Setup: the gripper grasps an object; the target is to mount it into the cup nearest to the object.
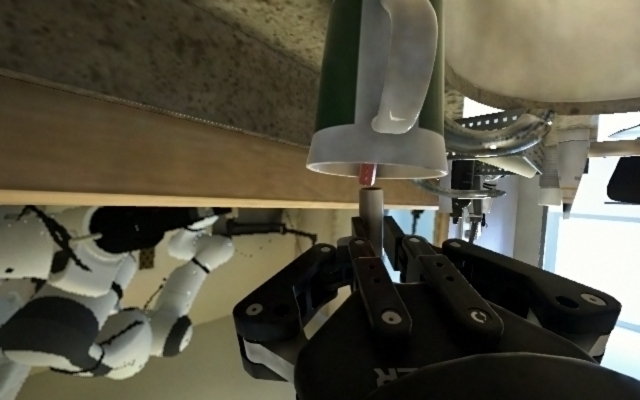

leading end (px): (371, 188)
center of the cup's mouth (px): (372, 172)
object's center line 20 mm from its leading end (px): (371, 216)
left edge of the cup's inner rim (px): (311, 169)
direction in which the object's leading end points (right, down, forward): [-0.05, -0.98, -0.17]
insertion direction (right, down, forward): [0.07, -1.00, -0.02]
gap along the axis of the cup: 11 mm
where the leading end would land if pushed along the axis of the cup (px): (372, 172)
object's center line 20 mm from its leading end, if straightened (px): (369, 217)
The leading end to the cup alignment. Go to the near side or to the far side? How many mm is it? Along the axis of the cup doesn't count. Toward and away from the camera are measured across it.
Hard to tell from this view: probably between 19 mm to the near side and 8 mm to the far side. A closer look or another angle would help.
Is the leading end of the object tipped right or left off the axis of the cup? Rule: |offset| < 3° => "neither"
left
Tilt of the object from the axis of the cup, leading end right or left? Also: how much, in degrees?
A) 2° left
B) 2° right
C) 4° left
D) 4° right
C
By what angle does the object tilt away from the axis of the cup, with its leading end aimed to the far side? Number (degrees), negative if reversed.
-10
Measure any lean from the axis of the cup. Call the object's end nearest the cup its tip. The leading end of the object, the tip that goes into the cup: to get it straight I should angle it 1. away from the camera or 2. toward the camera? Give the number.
1
